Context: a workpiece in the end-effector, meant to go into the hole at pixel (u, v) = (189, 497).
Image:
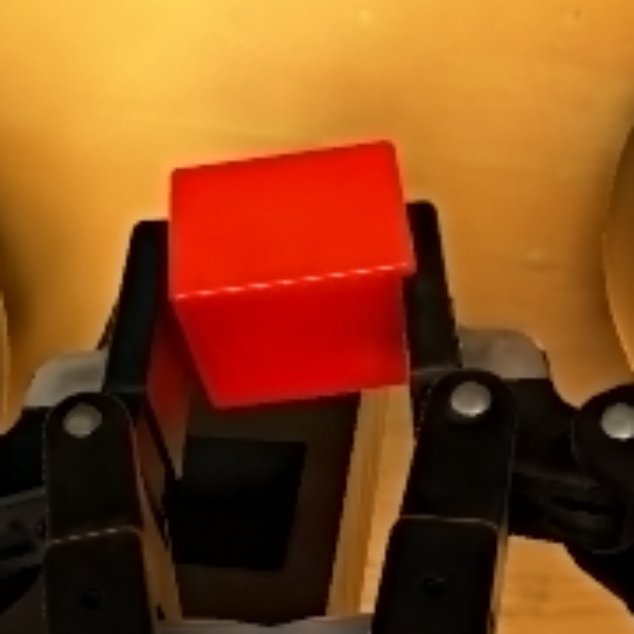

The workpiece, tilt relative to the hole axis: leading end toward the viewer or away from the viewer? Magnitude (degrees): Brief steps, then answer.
If it were straight, the workpiece would be seen about 45° from end-on
It's seen about 32° from end-on
Its tail end leans 45 - 32 = 13° toward the viewer, so its leading end points away from the viewer
So: away, 13°

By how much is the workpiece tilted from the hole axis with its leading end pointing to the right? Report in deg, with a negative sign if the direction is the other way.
3

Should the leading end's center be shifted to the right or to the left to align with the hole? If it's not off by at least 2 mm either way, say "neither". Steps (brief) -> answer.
Leading end at (312, 336), hole at (189, 497)
Gap along the axis ≈ 30.8 mm
Pushed straight in, it lands at (332, 446)
Its miss has a component of 151.4 px to the right
Scale that way ≈ 5.19 px/mm
Offset = 151.4 / 5.19 = 29.2 mm
So: left

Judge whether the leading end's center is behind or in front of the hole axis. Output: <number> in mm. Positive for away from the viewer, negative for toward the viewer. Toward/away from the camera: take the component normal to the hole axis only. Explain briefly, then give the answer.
Leading end at (312, 336), hole at (189, 497)
Gap along the axis ≈ 30.8 mm
Pushed straight in, it lands at (332, 446)
Its miss has a component of 15.9 px away from the viewer
Scale that way ≈ 3.99 px/mm
Offset = 15.9 / 3.99 = 4.0 mm
So: 4.0

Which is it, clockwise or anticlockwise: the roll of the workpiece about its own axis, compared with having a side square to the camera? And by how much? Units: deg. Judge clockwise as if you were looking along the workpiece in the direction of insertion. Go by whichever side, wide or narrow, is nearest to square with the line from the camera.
clockwise, 6°

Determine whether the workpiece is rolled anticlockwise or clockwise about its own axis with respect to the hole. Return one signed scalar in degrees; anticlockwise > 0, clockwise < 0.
12

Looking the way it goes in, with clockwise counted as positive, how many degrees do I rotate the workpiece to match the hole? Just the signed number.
+12

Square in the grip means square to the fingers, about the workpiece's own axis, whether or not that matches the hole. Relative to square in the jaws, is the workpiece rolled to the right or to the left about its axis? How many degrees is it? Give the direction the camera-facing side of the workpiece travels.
right, 4°
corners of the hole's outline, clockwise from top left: (109, 430), (308, 442), (282, 571), (66, 550)
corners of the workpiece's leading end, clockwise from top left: (209, 290), (404, 264), (424, 384), (213, 411)
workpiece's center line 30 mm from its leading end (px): (289, 235)
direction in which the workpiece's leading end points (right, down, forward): [0.09, 0.71, 0.70]
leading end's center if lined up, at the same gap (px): (152, 391)
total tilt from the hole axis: 13°
